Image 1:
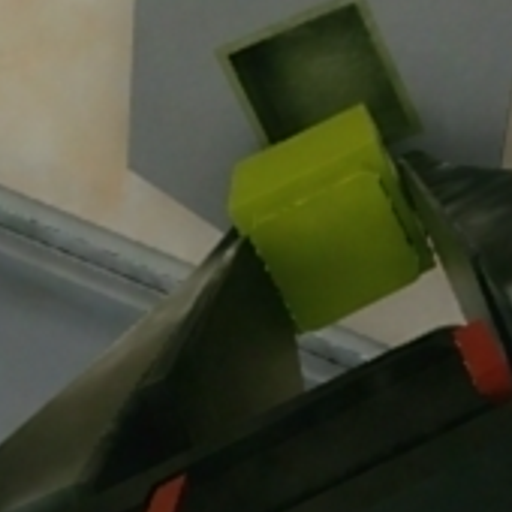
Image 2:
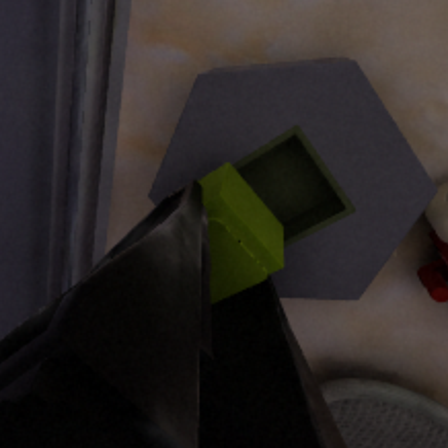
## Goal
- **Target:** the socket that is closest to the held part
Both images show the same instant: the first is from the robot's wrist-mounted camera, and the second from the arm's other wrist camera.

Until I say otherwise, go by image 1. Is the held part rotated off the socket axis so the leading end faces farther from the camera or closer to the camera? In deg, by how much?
farther, 3 degrees
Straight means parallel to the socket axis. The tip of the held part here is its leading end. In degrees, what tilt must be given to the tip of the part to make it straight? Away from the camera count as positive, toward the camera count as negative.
-3°
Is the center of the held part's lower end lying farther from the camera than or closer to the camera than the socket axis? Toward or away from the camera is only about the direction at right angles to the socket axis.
farther
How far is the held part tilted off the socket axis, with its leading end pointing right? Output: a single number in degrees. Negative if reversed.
-9
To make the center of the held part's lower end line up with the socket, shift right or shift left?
left
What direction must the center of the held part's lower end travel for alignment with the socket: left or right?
left
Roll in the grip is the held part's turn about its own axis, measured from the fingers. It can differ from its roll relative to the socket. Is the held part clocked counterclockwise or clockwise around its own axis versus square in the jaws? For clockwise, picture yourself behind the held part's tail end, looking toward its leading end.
counterclockwise
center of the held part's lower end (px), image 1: (328, 191)
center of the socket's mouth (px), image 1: (319, 90)
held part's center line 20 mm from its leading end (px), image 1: (336, 243)
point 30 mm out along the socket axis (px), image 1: (301, 150)
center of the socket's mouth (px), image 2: (281, 194)
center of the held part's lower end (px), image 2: (221, 215)
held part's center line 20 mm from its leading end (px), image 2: (211, 256)
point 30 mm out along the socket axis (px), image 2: (278, 242)
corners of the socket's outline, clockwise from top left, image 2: (219, 180), (295, 133), (347, 208), (269, 248)
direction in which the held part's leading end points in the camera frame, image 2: [0.11, -0.42, 0.90]
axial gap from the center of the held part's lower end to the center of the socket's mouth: 5.6 mm
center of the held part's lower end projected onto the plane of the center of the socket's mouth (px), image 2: (224, 207)
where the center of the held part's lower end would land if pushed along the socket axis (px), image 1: (331, 178)
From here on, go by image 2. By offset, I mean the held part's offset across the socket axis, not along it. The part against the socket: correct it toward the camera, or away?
toward the camera
